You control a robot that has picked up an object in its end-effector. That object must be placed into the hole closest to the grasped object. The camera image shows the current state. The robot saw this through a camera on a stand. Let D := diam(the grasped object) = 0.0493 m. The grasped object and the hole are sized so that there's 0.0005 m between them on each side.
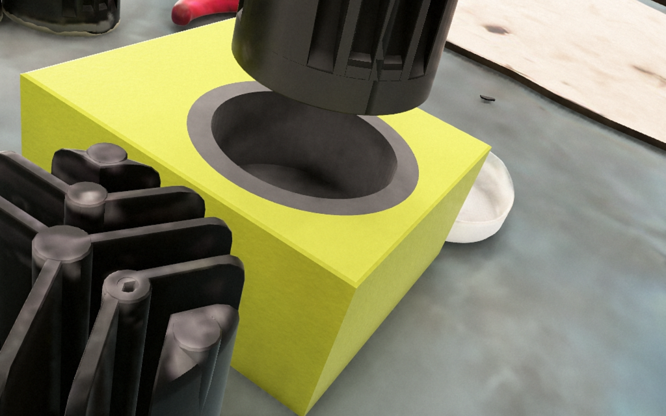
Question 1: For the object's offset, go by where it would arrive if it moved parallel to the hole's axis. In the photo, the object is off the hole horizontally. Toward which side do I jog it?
The left side
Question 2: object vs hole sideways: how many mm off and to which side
1 mm, right
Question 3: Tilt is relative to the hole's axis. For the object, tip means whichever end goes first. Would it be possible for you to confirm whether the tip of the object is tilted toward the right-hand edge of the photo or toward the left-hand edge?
It is tilted toward the right-hand edge.
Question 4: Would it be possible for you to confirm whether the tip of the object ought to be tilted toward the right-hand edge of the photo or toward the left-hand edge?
It ought to be tilted toward the left-hand edge.
